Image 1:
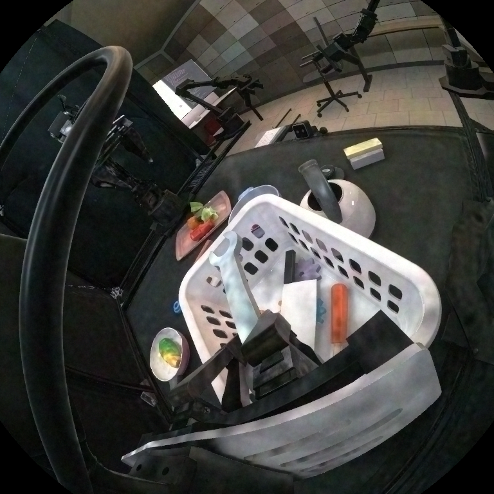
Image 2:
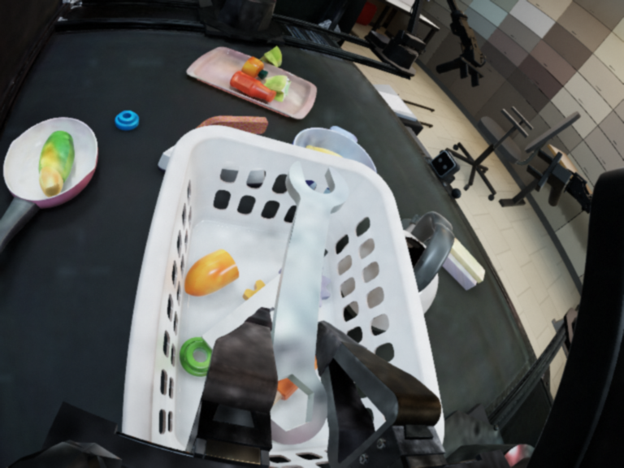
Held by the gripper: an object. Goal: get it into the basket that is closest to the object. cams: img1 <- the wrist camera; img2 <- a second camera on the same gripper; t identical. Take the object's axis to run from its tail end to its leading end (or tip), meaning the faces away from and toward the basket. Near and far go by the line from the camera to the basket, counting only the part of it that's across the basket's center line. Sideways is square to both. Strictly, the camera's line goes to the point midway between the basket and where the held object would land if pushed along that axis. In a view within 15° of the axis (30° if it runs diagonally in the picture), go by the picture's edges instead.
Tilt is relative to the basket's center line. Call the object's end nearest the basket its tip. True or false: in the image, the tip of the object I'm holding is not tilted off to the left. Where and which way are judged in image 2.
True
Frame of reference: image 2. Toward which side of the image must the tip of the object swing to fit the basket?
Left
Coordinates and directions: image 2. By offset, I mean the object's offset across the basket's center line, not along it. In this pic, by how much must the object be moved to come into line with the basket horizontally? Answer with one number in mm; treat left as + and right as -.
-3.5 mm
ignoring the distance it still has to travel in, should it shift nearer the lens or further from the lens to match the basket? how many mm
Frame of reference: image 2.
further from the lens, 7.3 mm
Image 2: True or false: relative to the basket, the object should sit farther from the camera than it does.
True
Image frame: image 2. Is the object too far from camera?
No
